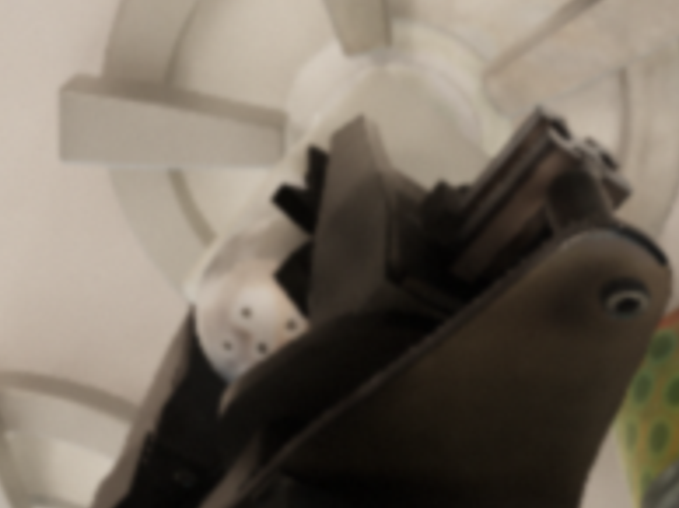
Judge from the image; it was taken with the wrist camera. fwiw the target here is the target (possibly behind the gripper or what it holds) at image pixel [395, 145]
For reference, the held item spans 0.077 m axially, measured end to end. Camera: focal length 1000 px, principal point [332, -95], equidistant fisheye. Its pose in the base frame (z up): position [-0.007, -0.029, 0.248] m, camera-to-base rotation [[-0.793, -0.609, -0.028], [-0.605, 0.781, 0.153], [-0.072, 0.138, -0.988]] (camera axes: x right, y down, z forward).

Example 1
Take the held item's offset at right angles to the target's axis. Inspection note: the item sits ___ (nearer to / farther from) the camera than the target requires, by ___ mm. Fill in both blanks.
Farther from, 2.3 mm

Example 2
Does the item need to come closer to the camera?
Yes.

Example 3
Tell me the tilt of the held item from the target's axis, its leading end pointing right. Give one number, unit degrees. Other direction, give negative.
12

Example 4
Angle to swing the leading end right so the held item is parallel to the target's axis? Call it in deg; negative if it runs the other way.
-12

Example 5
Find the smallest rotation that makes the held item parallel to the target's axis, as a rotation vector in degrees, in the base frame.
[2, -14, 0]

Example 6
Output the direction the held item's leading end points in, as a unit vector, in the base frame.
[-0.23, -0.04, -0.97]

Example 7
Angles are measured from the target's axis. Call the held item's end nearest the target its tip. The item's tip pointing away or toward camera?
away

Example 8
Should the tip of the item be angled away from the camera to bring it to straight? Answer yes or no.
no

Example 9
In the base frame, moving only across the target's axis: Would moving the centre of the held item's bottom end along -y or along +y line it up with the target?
-y

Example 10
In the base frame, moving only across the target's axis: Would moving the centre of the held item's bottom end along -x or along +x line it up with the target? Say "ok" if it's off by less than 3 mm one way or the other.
ok

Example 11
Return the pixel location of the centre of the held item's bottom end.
[390, 183]

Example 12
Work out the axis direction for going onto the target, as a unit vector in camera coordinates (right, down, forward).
[0.07, -0.14, 0.99]

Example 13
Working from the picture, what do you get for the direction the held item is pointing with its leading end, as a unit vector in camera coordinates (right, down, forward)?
[0.28, -0.02, 0.96]

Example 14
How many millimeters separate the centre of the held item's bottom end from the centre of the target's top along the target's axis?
14.8 mm

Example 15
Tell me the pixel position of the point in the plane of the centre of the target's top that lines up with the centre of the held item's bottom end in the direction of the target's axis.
[392, 155]

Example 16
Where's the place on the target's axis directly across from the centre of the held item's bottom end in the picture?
[394, 172]

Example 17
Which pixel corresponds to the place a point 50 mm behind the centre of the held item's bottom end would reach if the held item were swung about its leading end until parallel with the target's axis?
[385, 315]
